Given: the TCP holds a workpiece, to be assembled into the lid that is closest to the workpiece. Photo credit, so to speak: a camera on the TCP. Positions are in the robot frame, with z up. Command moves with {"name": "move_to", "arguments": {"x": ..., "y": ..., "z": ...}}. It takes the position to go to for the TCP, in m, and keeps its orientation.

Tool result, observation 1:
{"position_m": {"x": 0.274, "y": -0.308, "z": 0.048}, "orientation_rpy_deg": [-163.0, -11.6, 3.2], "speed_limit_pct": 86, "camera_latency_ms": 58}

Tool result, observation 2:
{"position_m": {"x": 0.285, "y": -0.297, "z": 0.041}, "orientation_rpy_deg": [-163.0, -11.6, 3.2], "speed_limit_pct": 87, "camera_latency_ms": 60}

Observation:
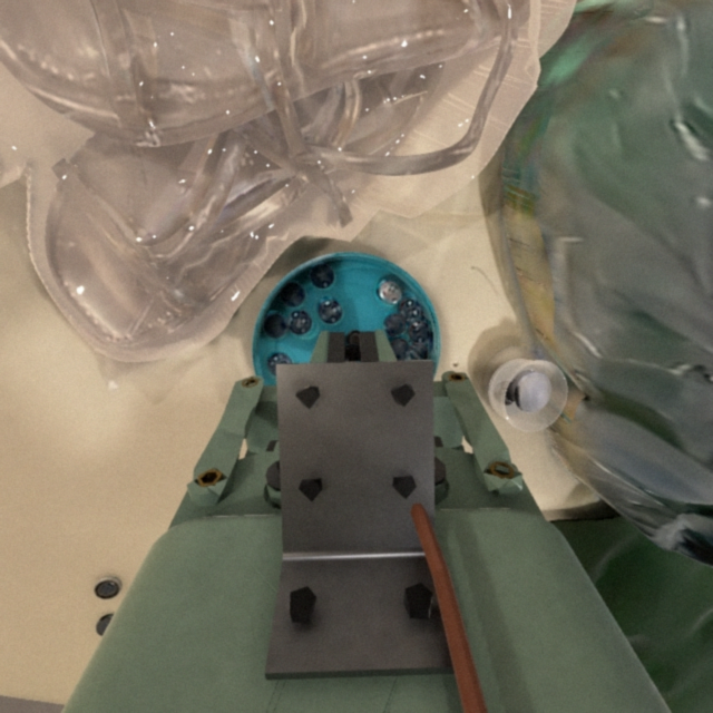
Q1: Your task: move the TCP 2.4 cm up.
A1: {"name": "move_to", "arguments": {"x": 0.285, "y": -0.297, "z": 0.065}}
